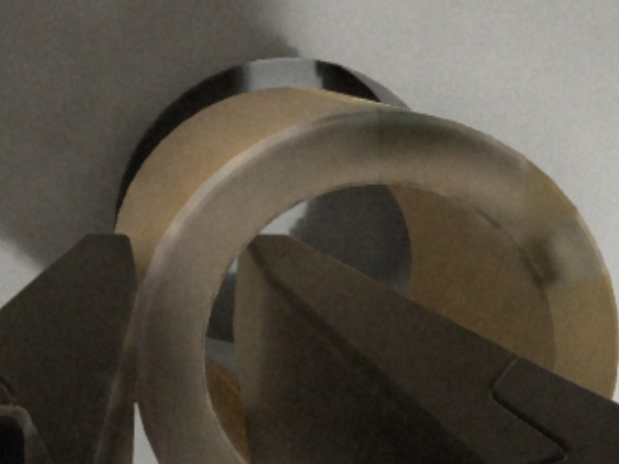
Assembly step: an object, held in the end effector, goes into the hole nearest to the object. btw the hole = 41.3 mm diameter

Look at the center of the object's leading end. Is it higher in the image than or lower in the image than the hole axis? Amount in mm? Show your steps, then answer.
Leading end at (287, 262), hole at (284, 227)
Gap along the axis ≈ 11.5 mm
Pushed straight in, it lands at (269, 239)
Its miss has a component of 12.0 px toward the bottom of the picture
Scale that way ≈ 8.01 px/mm
Offset = 12.0 / 8.01 = 1.5 mm
Answer: 1.5 mm lower

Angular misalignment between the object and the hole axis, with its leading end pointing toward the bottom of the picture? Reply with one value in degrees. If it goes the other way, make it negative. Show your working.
Leading end at (287, 262)
10 mm back along its center line: (304, 280)
If it were straight, that would be at (305, 286)
The difference has a component of 6.0 px toward the top of the picture
At about 9.22 px/mm, that's 6.0 / 9.22 = 0.7 mm
Its tail end leans asin(0.7 / 10) = 4° that way, so its leading end points toward the bottom of the picture
Answer: 4

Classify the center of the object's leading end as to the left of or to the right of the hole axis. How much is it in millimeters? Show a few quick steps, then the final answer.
Leading end at (287, 262), hole at (284, 227)
Gap along the axis ≈ 11.5 mm
Pushed straight in, it lands at (269, 239)
Its miss has a component of 14.1 px to the left
Scale that way ≈ 8.19 px/mm
Offset = 14.1 / 8.19 = 1.7 mm
Answer: 1.7 mm left
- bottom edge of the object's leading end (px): (284, 434)
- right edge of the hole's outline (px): (453, 226)
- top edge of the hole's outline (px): (289, 57)
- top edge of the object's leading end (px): (291, 86)
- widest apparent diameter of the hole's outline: 342 px
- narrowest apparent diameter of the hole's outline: 326 px
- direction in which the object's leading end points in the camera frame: [-0.01, -0.11, 0.99]
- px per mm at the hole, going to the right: 8.2
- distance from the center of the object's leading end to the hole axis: 2.3 mm
